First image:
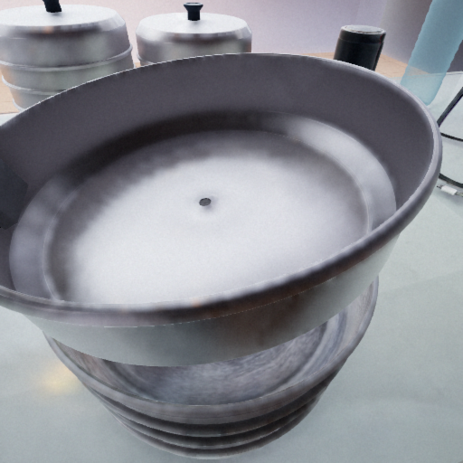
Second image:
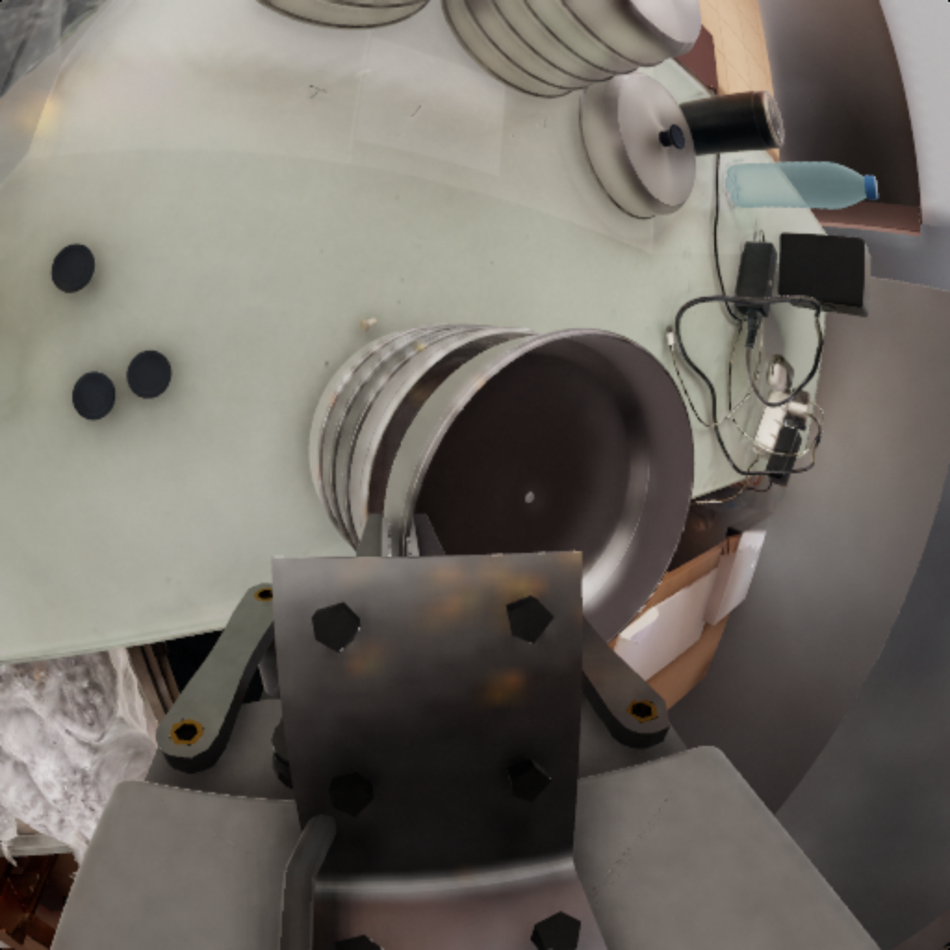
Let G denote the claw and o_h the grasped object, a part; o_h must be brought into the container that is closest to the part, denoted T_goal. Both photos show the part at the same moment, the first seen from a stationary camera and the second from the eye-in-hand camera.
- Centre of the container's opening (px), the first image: [211, 233]
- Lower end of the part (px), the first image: [205, 205]
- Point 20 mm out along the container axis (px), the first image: [210, 201]
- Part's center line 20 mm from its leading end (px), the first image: [197, 166]
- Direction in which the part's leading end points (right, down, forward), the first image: [0.10, 0.71, 0.69]
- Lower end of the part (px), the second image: [527, 496]
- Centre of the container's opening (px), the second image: [506, 484]
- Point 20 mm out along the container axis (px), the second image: [533, 497]
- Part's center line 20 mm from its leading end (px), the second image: [554, 509]
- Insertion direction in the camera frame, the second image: [-0.58, -0.28, 0.76]
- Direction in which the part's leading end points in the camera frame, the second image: [-0.49, -0.26, 0.84]
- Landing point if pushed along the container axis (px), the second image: [503, 485]
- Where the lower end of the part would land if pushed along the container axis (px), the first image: [206, 234]

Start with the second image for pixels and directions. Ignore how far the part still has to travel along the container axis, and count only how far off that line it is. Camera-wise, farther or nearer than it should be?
Nearer

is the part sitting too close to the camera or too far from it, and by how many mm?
too close to the camera, 2.0 mm

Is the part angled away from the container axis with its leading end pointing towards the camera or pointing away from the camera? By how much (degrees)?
7° away

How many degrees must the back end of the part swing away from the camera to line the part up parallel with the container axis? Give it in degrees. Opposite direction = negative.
7
